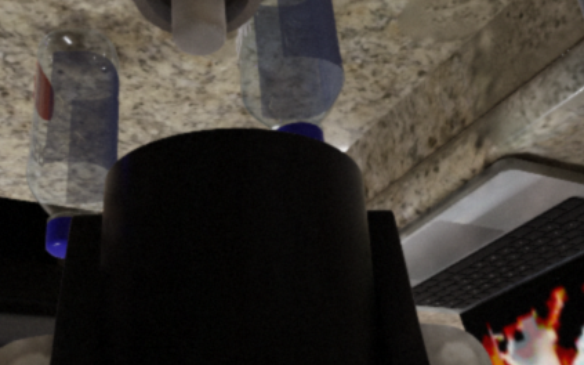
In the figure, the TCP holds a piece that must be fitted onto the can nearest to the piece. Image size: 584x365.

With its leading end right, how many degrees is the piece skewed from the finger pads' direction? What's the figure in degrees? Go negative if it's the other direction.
0
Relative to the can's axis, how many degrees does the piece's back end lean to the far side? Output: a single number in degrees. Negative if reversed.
4
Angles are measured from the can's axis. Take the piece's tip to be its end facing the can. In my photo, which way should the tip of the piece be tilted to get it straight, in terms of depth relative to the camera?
Away from the camera
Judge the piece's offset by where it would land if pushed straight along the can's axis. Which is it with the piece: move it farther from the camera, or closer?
Move it closer to the camera, 3.0 mm.
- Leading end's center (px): (235, 191)
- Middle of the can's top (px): (199, 40)
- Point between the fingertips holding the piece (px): (235, 229)
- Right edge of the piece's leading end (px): (361, 188)
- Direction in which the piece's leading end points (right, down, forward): [-0.05, -0.93, 0.37]
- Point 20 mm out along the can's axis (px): (203, 115)
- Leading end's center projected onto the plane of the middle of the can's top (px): (226, 49)
